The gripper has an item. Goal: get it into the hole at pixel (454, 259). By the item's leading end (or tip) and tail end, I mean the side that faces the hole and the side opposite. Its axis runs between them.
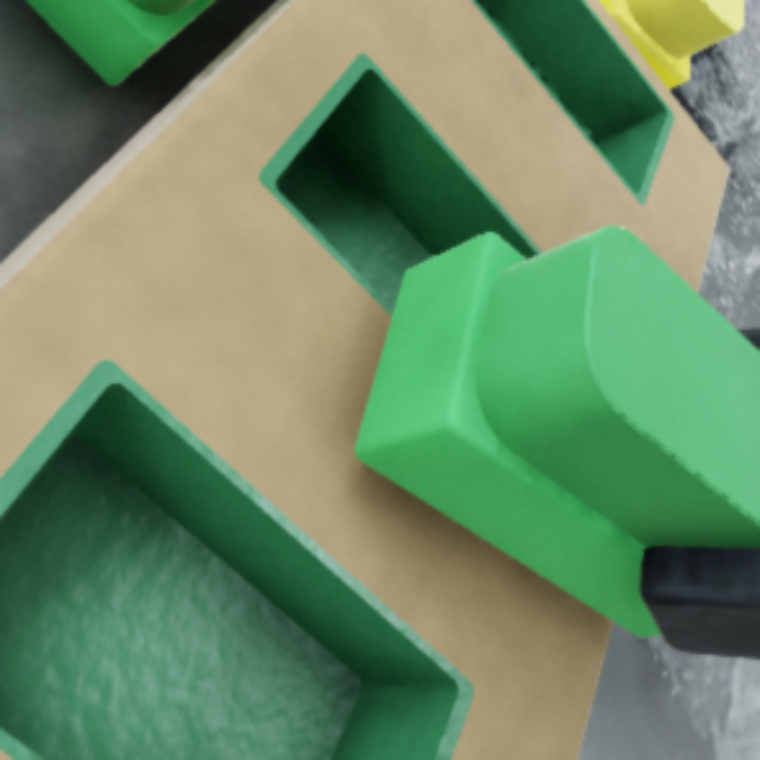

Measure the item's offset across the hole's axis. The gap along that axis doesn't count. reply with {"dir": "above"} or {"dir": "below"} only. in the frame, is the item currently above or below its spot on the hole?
{"dir": "below"}
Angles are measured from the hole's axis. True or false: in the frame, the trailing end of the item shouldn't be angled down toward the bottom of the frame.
False
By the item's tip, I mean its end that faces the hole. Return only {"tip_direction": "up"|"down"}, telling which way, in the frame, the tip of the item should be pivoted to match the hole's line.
{"tip_direction": "up"}
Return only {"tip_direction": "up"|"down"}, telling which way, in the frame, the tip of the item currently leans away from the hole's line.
{"tip_direction": "down"}
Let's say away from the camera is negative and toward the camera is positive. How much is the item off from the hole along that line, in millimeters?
+1.0 mm
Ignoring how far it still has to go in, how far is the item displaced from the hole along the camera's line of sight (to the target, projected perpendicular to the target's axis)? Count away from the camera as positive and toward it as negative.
-1.0 mm
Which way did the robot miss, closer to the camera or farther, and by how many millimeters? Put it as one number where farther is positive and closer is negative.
-1.0 mm
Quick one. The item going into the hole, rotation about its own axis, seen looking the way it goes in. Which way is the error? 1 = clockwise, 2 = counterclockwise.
2
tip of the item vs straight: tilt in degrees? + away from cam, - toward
-3.8°
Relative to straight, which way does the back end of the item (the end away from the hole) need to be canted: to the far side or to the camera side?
Camera side
